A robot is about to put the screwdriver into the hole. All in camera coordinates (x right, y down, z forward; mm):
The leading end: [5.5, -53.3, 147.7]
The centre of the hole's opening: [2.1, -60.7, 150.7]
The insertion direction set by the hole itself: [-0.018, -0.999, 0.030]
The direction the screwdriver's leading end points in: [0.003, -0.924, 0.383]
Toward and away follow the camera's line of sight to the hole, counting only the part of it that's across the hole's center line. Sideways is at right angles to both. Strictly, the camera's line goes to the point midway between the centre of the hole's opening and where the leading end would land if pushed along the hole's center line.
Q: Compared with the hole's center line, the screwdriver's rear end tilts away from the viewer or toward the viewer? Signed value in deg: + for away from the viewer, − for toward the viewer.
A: -21

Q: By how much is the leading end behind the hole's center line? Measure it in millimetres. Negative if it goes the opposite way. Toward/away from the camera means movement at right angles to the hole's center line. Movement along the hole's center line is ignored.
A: -2.8

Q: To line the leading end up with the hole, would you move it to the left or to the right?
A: Left
